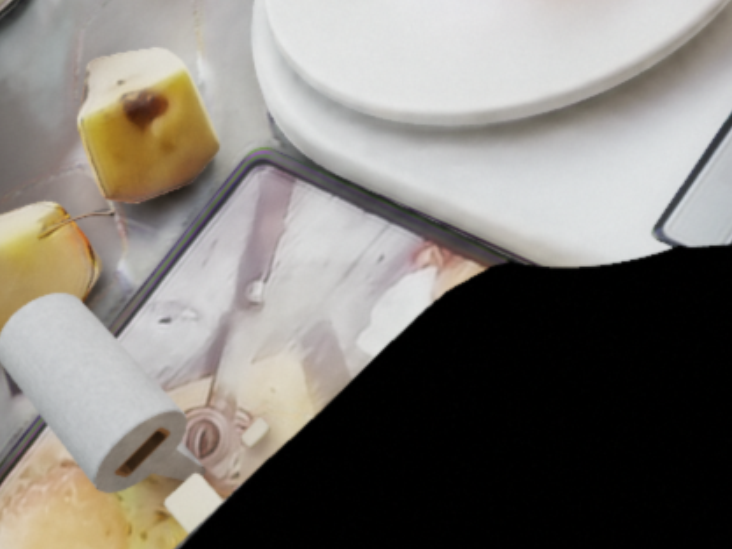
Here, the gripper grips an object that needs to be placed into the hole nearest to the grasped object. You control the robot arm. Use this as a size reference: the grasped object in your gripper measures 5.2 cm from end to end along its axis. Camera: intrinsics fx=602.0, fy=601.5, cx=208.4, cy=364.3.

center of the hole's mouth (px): (143, 452)
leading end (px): (180, 487)
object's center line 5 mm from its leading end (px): (192, 501)
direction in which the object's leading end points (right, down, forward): [-0.63, -0.64, 0.44]
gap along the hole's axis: 14.0 mm
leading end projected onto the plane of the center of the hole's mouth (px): (148, 448)
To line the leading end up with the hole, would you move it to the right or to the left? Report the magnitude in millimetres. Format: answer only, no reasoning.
1.6 mm left
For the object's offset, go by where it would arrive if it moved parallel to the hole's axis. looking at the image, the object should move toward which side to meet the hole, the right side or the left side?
the left side
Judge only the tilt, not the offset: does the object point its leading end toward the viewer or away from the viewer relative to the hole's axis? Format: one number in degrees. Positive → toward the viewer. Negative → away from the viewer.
0
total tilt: 1 degree
